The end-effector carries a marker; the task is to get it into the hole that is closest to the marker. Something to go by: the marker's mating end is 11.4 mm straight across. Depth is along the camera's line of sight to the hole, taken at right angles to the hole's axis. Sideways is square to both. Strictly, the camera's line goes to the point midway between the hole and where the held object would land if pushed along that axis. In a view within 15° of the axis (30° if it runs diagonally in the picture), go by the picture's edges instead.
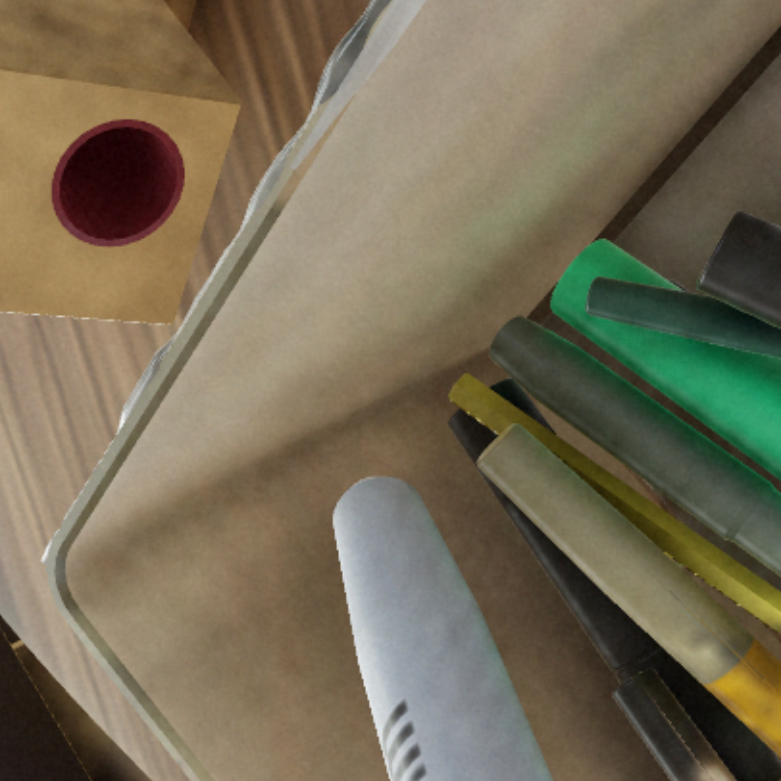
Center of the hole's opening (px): [118, 185]
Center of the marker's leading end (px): [371, 497]
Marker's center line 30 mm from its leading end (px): [444, 707]
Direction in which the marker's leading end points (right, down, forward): [-0.09, -0.60, 0.80]
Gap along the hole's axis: 7.54 cm
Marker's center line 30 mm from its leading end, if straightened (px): [516, 723]
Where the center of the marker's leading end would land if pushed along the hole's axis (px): [144, 143]
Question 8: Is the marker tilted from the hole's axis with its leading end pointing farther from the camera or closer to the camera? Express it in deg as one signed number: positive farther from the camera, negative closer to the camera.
11
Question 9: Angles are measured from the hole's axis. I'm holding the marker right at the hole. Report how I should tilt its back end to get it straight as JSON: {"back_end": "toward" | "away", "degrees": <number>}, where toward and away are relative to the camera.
{"back_end": "away", "degrees": 11}
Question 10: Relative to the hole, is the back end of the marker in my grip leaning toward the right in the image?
No
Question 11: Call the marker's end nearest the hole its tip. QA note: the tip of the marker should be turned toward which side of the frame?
Left
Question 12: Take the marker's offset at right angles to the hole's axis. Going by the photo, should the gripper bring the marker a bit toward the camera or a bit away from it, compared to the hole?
A bit away from the camera, 3.1 mm.
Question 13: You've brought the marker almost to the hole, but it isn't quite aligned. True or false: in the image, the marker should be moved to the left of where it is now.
True
